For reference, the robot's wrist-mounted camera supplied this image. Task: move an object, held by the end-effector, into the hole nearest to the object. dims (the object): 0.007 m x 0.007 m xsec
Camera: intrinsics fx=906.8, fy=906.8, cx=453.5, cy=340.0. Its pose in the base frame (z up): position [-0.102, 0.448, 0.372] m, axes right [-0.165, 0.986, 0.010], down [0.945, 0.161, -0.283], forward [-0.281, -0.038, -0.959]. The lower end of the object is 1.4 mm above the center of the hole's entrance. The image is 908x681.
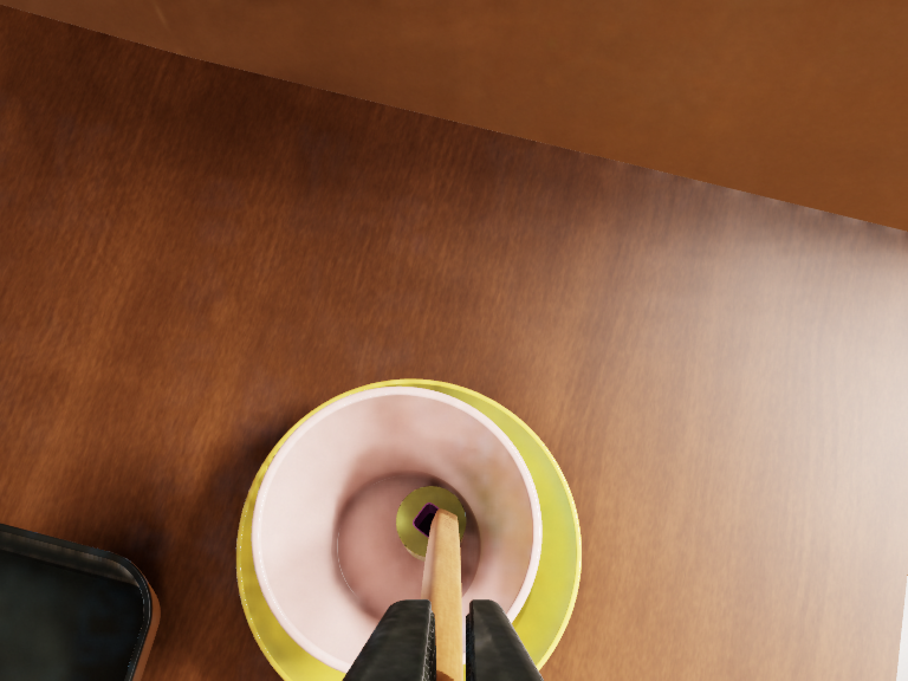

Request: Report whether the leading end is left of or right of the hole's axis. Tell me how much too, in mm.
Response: right, 4 mm

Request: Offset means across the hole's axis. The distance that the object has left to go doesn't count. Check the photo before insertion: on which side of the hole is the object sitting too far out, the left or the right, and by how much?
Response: The right, 4 mm

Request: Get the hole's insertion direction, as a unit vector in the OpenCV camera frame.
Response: [-0.01, 0.28, 0.96]

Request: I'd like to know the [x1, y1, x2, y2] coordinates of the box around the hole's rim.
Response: [411, 501, 450, 540]

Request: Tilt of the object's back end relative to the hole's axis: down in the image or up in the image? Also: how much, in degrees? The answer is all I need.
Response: down, 11.0 deg

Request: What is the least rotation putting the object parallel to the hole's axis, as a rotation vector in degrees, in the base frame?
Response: [2, -11, 0]

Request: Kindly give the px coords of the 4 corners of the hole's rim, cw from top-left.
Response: [428, 501], [450, 518], [433, 540], [411, 523]

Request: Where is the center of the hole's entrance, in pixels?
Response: [431, 521]

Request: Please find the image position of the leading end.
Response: [444, 521]

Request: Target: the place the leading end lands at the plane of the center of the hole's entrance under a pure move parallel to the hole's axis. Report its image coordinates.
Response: [444, 522]

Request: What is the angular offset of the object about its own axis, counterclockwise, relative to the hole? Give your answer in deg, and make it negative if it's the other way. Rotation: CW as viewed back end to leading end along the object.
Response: +13.8

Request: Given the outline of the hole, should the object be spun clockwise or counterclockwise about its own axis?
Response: clockwise

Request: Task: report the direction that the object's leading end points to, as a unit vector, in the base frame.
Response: [-0.19, -0.03, -0.98]

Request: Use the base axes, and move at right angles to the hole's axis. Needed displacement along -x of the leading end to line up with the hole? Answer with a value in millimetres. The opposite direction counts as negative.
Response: 0

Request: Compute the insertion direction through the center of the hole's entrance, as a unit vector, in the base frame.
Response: [0.00, 0.00, -1.00]

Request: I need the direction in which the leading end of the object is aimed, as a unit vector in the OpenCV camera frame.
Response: [-0.01, 0.09, 1.00]
